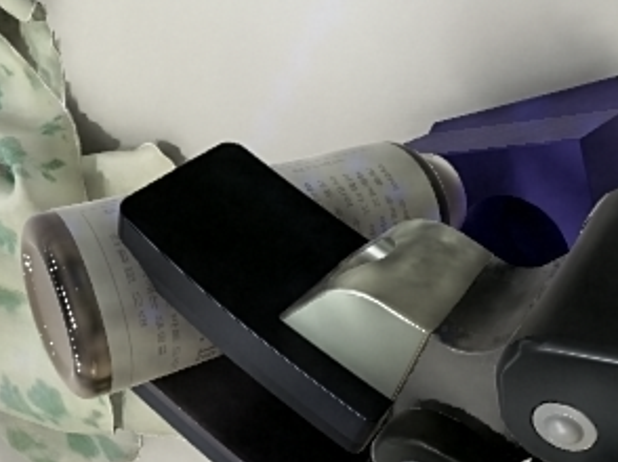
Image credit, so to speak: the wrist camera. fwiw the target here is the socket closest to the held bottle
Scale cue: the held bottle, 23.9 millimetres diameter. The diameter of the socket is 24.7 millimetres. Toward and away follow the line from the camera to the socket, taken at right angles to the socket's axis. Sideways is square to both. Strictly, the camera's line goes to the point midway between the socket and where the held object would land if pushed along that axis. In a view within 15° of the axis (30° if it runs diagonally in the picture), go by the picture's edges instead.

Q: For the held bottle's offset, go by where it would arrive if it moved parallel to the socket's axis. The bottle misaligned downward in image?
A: No

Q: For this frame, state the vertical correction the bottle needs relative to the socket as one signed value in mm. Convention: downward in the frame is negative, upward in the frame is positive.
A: -17 mm

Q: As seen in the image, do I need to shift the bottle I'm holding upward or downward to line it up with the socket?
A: downward

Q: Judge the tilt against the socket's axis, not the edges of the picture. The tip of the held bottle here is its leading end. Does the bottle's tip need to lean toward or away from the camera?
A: It needs to lean away from the camera.

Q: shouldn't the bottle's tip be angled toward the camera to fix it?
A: no

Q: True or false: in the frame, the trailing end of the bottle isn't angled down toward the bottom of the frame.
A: True

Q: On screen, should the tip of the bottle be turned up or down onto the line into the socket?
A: up
